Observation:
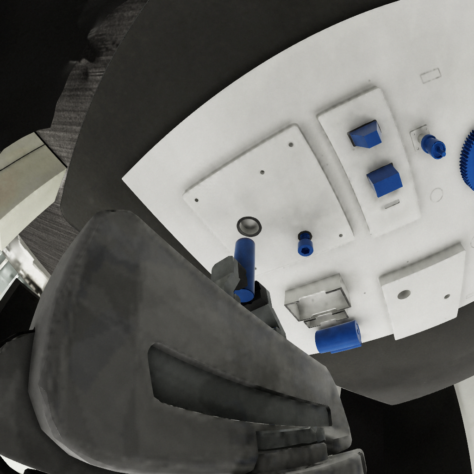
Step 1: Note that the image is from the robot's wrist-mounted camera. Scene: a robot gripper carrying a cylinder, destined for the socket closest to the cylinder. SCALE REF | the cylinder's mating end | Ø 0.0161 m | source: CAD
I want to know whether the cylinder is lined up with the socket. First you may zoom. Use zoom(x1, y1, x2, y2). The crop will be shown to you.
zoom(200, 200, 310, 310)
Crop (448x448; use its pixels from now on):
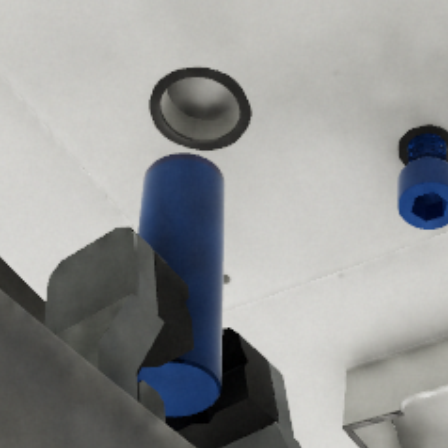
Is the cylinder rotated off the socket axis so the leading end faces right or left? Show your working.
Leading end at (184, 182)
30 mm back along its center line: (178, 297)
If it were straight, that would be at (157, 293)
The difference has a component of 22.1 px right
At about 5.75 px/mm, that's 22.1 / 5.75 = 3.8 mm
Its back end leans asin(3.8 / 30) = 7° that way, so its leading end points left
Answer: Left
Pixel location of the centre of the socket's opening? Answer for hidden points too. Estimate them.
(199, 110)
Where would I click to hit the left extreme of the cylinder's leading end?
(143, 176)
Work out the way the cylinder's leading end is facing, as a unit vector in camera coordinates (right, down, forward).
[0.06, -0.64, 0.77]
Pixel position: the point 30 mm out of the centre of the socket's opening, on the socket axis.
(176, 204)
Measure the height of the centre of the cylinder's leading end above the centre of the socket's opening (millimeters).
21.5 mm
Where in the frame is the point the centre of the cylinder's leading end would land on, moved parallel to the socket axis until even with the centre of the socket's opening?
(199, 117)
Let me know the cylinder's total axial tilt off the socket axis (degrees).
7°
